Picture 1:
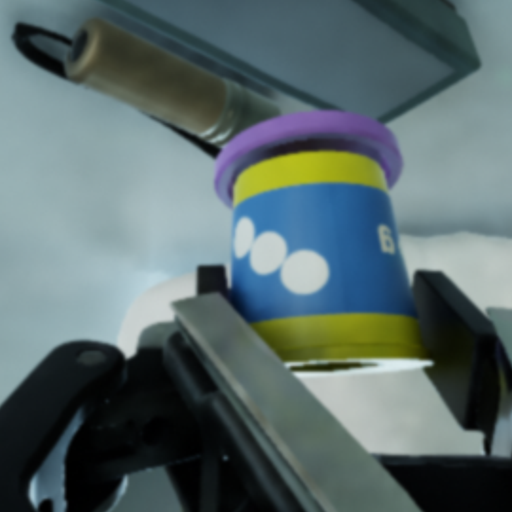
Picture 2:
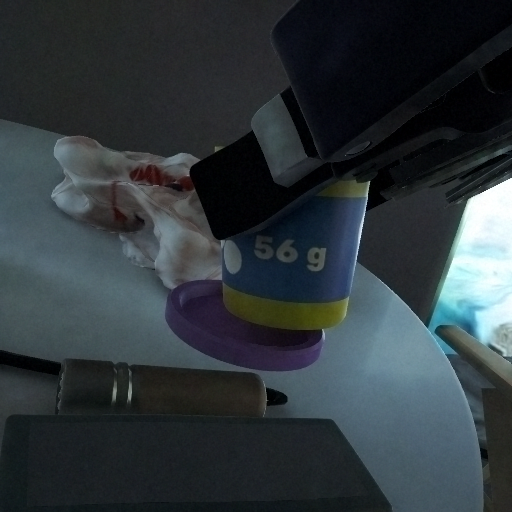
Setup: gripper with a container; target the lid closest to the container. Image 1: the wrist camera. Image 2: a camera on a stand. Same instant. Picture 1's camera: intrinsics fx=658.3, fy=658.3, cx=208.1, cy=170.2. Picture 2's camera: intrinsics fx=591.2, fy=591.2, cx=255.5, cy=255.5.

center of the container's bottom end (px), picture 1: (307, 178)
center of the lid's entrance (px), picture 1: (307, 182)
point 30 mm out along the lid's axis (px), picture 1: (321, 286)
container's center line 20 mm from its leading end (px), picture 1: (314, 254)
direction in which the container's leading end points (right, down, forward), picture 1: [-0.03, -0.93, 0.36]
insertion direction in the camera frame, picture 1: [-0.03, -0.86, 0.52]
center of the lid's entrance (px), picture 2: (248, 311)
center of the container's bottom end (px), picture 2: (283, 310)
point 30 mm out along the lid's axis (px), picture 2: (272, 221)
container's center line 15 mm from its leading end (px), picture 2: (289, 262)
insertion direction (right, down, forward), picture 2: [-0.25, 0.93, 0.28]
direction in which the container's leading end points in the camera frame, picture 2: [-0.10, 0.98, 0.20]
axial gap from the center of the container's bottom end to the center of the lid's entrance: 0.48 cm
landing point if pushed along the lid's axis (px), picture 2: (279, 324)
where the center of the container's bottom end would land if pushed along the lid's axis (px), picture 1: (305, 162)
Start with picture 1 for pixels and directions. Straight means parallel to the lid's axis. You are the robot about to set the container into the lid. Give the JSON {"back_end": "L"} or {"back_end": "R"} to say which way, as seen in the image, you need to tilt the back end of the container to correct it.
{"back_end": "R"}
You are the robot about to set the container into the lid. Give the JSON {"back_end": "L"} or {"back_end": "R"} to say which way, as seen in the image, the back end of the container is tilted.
{"back_end": "L"}
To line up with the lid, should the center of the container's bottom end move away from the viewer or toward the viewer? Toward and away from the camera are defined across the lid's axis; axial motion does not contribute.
away
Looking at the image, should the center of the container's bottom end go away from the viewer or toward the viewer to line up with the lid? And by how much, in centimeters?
1.08 cm away
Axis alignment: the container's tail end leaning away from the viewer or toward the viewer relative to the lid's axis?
away
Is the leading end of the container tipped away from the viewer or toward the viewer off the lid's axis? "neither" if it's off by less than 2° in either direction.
toward
